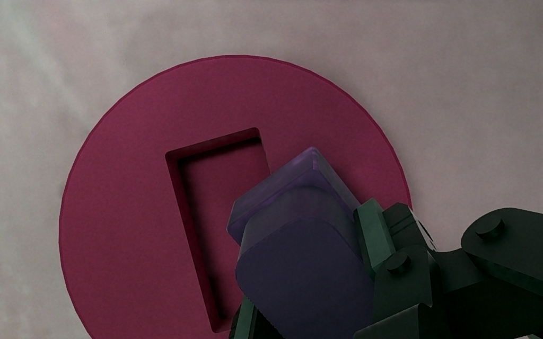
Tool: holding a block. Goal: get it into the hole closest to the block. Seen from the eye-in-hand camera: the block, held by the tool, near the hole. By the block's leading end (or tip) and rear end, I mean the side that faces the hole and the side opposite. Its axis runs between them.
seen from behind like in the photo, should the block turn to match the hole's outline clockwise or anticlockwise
clockwise
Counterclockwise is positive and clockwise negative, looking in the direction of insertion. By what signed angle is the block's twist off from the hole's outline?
+21°
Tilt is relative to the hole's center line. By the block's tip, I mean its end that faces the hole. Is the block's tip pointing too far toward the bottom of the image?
No
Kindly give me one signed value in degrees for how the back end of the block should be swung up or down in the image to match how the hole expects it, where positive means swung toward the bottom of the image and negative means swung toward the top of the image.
-25°
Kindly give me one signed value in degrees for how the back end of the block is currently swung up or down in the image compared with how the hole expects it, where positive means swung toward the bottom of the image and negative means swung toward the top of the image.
+25°
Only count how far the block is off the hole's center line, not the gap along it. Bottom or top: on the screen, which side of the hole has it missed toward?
bottom
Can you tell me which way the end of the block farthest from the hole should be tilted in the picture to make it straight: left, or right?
Right
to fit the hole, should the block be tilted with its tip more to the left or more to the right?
left
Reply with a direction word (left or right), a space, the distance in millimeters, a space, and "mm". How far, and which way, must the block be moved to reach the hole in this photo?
left 32.1 mm
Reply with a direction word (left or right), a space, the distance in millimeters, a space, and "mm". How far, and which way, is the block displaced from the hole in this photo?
right 32.1 mm
